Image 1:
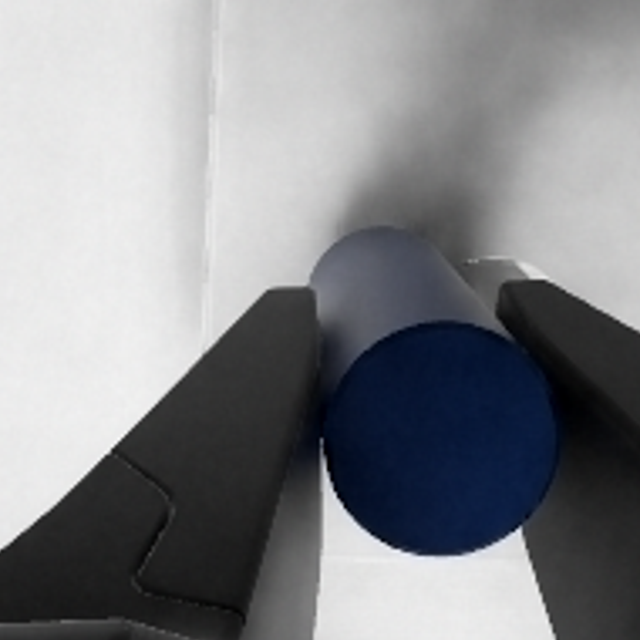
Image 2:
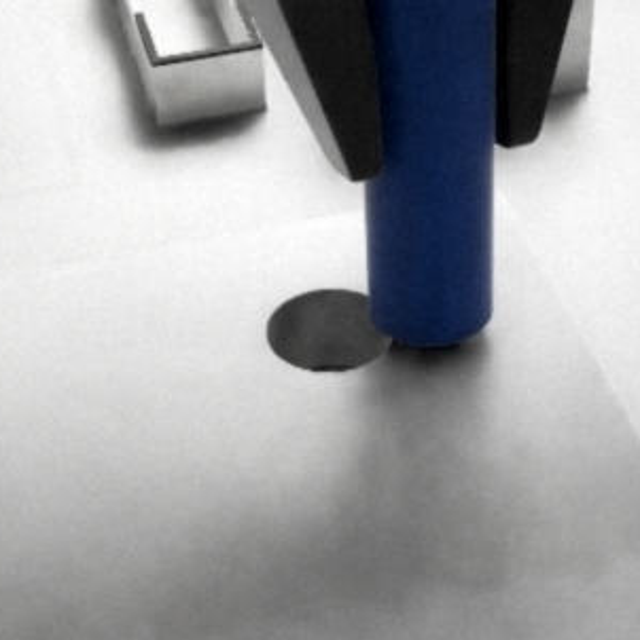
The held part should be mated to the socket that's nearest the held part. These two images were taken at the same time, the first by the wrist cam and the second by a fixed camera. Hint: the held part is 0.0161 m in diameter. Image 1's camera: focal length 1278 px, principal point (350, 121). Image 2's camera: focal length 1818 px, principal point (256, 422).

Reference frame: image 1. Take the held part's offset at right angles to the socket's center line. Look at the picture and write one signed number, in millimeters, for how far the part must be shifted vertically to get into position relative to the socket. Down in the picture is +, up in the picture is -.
+4.1 mm
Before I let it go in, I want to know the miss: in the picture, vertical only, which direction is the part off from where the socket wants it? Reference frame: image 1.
Up
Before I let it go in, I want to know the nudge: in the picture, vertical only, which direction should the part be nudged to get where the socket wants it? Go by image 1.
Down
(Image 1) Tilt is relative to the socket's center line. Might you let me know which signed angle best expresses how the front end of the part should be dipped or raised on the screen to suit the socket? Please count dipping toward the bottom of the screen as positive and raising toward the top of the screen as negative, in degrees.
+5°
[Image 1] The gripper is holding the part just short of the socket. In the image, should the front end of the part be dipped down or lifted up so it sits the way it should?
down
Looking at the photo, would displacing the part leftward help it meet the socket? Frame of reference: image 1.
No
